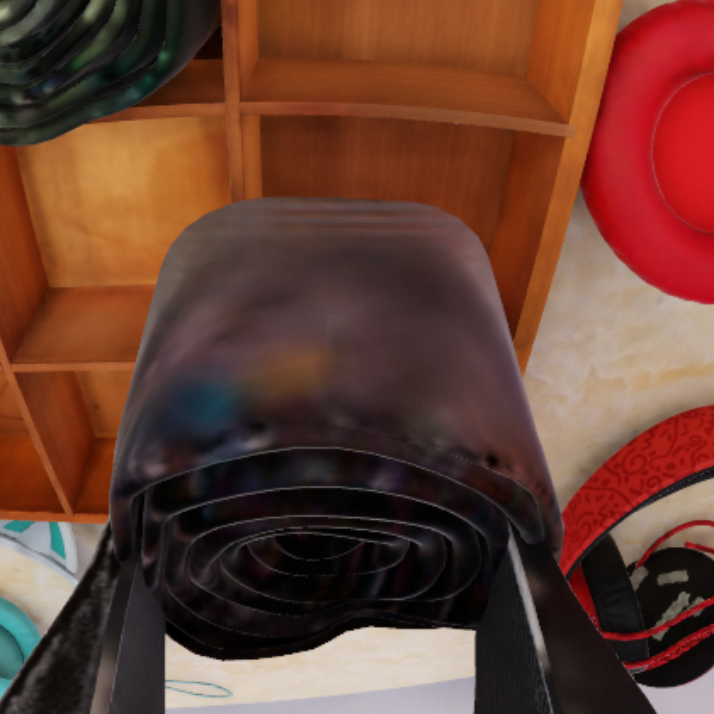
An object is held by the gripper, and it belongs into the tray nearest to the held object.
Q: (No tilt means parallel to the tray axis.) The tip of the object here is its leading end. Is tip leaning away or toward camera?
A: toward

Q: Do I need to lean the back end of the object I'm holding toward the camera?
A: Yes.

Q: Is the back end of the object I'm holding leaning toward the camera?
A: No.

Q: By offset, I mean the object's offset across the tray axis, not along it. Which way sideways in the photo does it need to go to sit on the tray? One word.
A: right

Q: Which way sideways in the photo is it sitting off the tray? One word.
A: left

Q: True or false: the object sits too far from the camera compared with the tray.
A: True

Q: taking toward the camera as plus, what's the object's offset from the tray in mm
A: -6.0 mm
